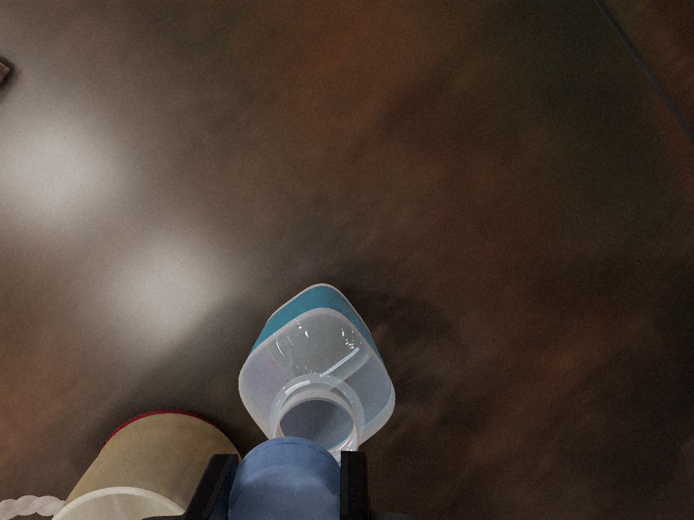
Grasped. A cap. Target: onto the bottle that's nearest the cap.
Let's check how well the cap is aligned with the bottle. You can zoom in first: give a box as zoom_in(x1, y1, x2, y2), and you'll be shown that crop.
zoom_in(170, 260, 430, 520)
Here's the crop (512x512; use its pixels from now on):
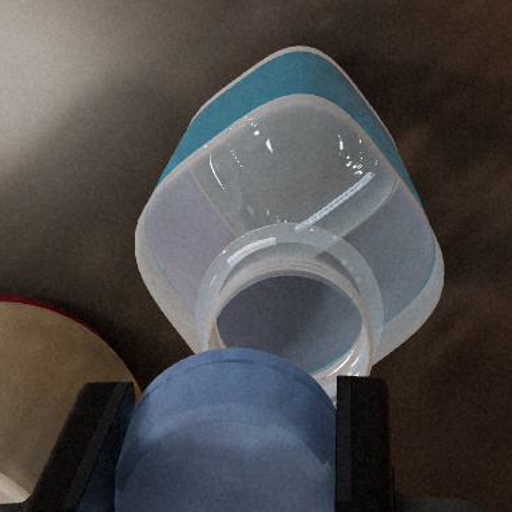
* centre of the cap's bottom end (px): (235, 446)
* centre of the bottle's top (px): (288, 352)
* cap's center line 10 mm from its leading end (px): (229, 489)
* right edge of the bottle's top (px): (374, 357)
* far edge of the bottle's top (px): (282, 435)
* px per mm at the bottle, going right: 6.4
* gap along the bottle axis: 17 mm
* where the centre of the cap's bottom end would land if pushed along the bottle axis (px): (241, 394)
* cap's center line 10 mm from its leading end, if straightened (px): (231, 481)
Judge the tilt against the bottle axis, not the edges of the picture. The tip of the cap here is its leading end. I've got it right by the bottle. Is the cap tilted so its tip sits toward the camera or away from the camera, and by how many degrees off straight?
Tip toward the camera, 6°
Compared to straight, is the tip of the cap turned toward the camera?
Yes
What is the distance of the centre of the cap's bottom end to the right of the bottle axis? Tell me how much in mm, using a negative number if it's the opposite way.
-7
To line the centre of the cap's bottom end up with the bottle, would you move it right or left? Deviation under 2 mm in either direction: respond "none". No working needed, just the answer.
right
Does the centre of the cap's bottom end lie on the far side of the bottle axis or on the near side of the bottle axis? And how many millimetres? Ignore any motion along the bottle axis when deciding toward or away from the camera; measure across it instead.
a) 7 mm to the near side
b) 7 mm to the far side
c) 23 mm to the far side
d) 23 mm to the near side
b
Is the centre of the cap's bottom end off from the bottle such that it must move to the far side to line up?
no
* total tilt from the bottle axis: 7 deg
